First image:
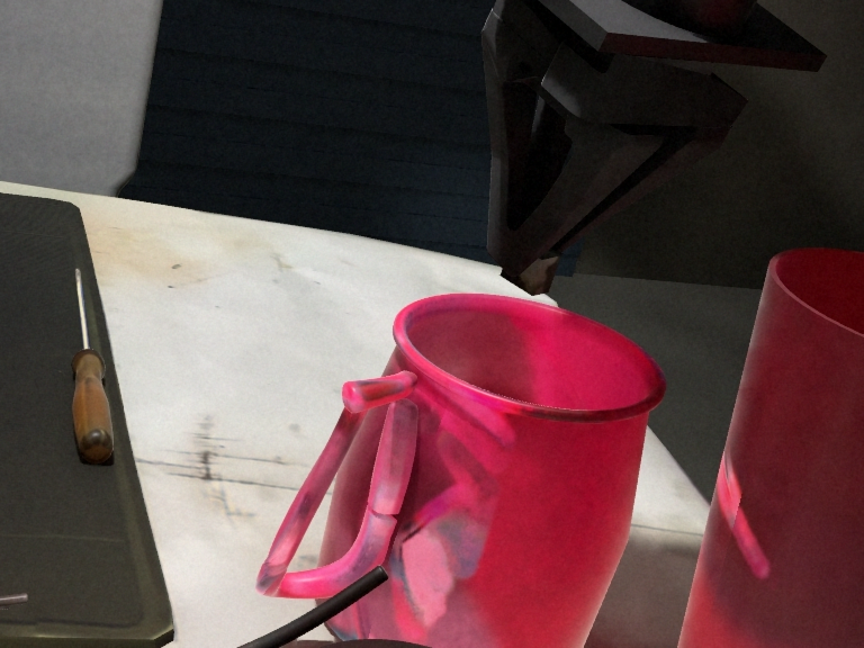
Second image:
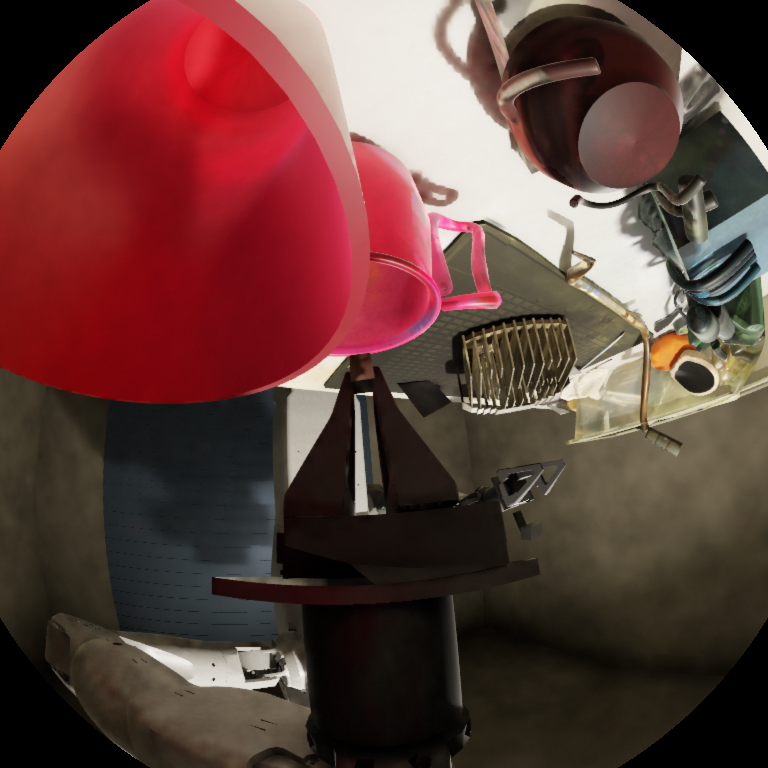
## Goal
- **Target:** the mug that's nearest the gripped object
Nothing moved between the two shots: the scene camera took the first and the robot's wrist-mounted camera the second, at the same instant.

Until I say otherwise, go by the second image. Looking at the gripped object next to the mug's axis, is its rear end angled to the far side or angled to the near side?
near side
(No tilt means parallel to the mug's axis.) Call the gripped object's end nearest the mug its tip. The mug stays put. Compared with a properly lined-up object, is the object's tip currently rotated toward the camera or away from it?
The tip is rotated 4.4° away from the camera.
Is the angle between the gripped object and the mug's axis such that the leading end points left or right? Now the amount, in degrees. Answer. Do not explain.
0.0°
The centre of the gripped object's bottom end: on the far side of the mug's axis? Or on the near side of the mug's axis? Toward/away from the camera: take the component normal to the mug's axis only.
far side
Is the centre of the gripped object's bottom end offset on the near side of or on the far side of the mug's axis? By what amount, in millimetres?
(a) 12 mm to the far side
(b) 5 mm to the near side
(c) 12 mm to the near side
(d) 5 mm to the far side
d
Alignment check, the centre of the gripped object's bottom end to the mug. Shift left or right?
left
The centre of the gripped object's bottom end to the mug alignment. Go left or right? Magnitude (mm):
5 mm left
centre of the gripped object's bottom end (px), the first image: [525, 283]
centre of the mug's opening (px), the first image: [530, 350]
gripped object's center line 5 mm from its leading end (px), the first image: [529, 269]
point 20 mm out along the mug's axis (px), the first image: [544, 295]
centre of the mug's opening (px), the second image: [347, 317]
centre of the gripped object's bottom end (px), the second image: [360, 361]
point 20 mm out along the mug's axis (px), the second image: [349, 353]
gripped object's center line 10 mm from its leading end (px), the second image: [361, 380]
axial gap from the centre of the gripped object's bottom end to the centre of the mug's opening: 22 mm
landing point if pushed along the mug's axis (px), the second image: [357, 322]
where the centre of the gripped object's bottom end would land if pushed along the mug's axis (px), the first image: [509, 345]
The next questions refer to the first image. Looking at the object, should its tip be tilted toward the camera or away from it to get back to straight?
toward
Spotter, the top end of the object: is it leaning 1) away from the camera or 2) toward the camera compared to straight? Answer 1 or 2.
2
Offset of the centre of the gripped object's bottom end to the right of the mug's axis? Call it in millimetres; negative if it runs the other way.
-7
